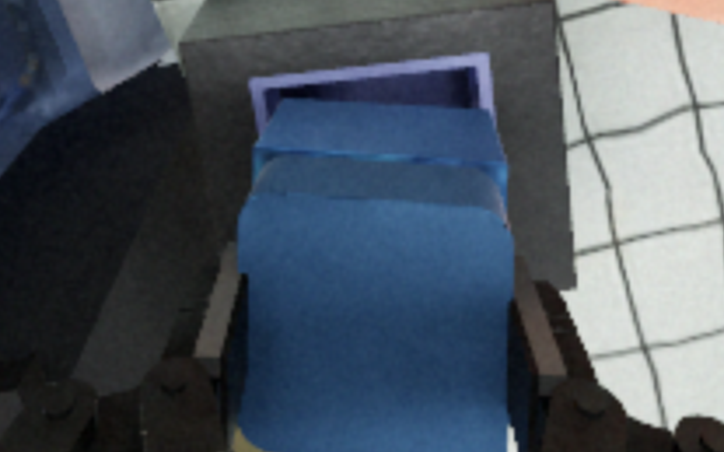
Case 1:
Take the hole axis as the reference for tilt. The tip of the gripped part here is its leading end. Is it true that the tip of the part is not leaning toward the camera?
Yes
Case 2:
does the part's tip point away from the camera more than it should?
yes
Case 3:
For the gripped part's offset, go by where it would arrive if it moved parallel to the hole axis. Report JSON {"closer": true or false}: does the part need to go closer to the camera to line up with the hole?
{"closer": true}
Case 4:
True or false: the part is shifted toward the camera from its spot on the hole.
False
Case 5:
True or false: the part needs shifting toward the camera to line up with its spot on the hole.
True
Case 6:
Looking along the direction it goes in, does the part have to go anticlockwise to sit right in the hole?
Yes
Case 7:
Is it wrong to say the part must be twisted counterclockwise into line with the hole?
No
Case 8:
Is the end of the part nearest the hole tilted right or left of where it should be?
right
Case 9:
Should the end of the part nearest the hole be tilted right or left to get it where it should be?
left
